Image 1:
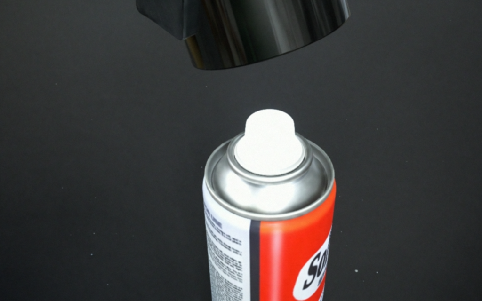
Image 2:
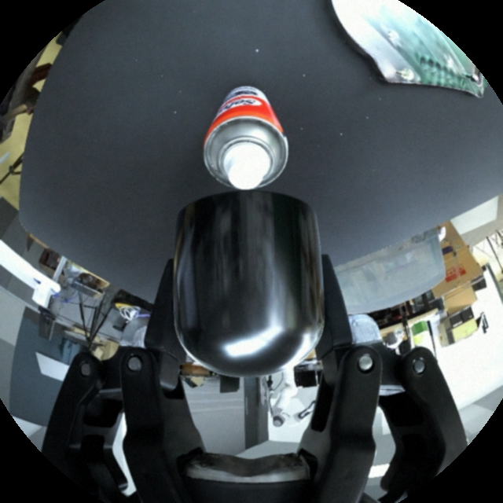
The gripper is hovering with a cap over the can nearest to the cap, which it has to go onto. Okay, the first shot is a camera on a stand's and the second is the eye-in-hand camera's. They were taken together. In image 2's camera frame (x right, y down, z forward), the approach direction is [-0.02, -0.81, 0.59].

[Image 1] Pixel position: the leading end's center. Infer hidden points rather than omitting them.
(269, 37)
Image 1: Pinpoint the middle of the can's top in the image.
(270, 121)
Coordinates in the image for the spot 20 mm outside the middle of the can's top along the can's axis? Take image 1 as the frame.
(271, 74)
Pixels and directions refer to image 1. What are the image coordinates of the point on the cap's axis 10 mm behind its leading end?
(259, 7)
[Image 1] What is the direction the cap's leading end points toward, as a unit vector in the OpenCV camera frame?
[0.31, 0.87, 0.39]
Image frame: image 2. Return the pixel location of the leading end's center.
(246, 226)
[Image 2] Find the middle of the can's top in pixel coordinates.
(245, 176)
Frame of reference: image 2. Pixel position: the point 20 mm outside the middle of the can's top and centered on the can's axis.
(245, 201)
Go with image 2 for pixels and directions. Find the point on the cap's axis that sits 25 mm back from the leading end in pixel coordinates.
(248, 292)
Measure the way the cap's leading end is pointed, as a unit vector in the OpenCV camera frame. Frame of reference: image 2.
[-0.04, -0.97, 0.24]
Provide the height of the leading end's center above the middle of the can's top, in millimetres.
33.7 mm
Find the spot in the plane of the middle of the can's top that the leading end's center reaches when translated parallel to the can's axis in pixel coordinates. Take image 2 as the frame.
(246, 178)
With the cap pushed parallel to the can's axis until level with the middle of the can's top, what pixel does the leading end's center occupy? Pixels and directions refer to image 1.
(267, 121)
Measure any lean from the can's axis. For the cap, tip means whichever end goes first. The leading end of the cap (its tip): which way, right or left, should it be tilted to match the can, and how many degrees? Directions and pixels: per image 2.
Right, 2°
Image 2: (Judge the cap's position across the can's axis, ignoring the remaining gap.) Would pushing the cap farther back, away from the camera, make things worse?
Yes
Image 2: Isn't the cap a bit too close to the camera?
No
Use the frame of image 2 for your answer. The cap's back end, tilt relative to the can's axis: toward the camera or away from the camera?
Away
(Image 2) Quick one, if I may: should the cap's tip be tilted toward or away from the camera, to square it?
Away
